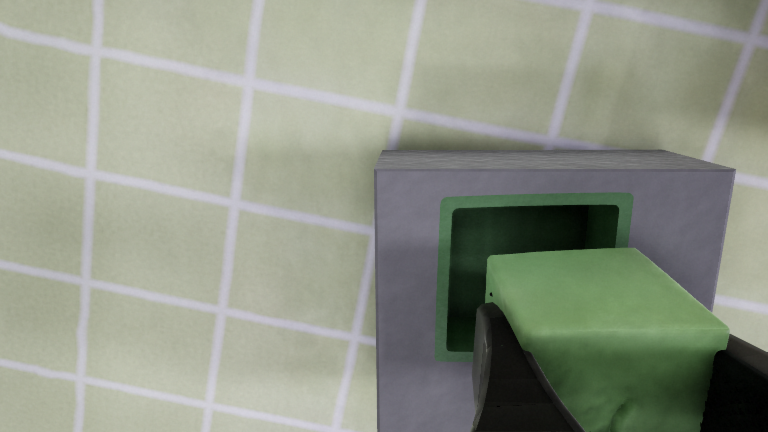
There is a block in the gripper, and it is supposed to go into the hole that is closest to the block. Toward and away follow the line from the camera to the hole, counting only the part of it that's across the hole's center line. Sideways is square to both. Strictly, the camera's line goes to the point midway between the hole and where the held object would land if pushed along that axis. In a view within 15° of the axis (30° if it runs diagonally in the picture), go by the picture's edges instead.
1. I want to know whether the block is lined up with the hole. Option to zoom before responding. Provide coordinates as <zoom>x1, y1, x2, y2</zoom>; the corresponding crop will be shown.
<zoom>350, 92, 690, 432</zoom>
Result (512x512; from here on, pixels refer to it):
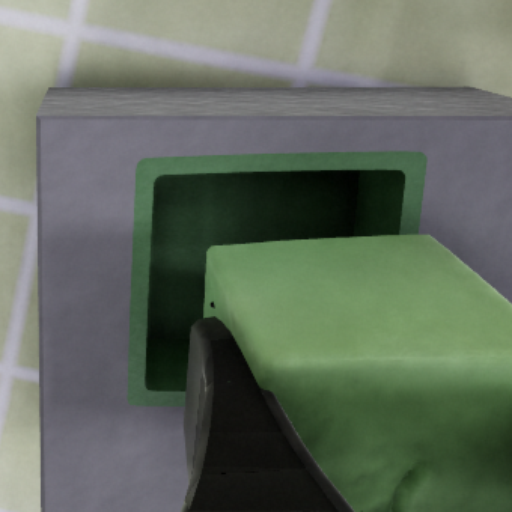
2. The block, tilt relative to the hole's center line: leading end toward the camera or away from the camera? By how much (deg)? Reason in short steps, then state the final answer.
If it were straight, the block would be seen about 29° from end-on
It's seen about 33° from end-on
Its tail end leans 33 - 29 = 4° away from the camera, so its leading end points toward the camera
Answer: toward, 4°
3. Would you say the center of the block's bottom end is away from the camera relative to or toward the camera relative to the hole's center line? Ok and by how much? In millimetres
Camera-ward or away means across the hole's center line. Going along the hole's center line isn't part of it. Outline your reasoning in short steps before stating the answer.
Leading end at [310, 338], hole at [269, 285]
Gap along the axis ≈ 6.3 mm
Pushed straight in, it lands at [300, 322]
Its miss has a component of 47.0 px away from the camera
Scale that way ≈ 5.54 px/mm
Offset = 47.0 / 5.54 = 8.5 mm
Answer: away, 8.5 mm
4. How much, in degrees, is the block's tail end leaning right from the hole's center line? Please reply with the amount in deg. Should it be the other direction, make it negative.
2
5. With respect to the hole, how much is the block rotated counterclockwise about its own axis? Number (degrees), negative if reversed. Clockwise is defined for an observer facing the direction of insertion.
1
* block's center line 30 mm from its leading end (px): [390, 454]
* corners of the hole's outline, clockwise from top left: [150, 168], [406, 169], [381, 395], [145, 390]
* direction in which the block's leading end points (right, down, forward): [0.00, -0.29, 0.96]
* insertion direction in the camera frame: [0.05, -0.25, 0.97]
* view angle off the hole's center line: 25°
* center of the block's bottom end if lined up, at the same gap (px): [278, 300]
